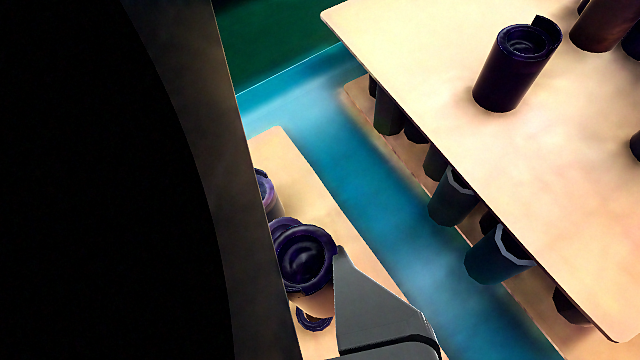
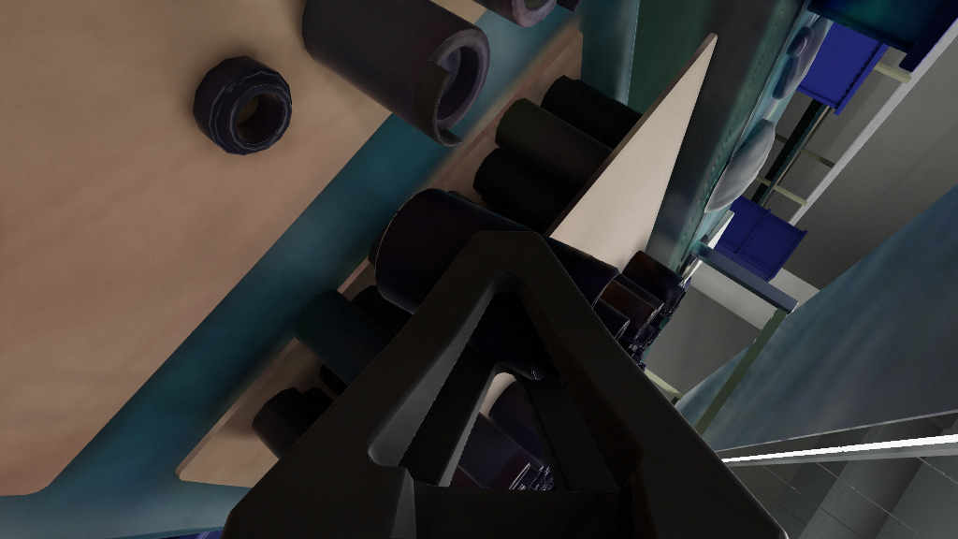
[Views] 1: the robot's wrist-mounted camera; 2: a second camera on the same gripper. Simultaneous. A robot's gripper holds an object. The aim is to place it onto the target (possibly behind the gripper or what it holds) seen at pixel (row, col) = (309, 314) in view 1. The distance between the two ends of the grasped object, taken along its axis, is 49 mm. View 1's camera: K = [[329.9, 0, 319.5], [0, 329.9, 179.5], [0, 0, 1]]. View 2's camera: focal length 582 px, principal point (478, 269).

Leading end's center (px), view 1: (323, 286)
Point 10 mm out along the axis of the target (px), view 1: (312, 308)
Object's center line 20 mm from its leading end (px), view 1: (314, 274)
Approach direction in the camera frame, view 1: [0.08, 0.46, 0.88]
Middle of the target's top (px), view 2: (261, 119)
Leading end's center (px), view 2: (413, 244)
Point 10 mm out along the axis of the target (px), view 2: (286, 138)
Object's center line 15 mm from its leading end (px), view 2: (463, 268)
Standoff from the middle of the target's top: 51.5 mm
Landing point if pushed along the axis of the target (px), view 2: (280, 144)
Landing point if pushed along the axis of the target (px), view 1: (329, 300)

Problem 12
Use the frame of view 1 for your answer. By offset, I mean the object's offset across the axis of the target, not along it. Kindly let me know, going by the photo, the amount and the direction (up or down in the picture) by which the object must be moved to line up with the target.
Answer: Down, 5.4 mm

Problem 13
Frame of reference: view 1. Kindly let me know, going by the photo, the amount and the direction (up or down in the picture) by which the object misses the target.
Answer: Up, 5.4 mm

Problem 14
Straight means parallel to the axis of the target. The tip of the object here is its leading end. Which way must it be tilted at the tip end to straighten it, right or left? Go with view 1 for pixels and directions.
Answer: left

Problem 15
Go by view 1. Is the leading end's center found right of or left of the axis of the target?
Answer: Right

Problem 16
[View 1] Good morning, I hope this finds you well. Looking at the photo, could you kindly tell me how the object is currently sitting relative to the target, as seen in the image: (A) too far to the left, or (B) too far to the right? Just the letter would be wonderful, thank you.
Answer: B

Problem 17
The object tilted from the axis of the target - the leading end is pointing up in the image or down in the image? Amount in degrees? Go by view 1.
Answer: 5.0 degrees down

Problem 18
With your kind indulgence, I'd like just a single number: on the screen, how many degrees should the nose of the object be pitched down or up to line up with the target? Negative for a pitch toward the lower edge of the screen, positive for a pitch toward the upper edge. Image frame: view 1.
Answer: +5.0°

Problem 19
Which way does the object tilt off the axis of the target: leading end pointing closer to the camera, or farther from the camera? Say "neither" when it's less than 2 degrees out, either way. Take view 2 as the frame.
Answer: Farther

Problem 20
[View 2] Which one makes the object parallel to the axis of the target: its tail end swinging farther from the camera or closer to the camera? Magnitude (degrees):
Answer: 3.5 degrees farther
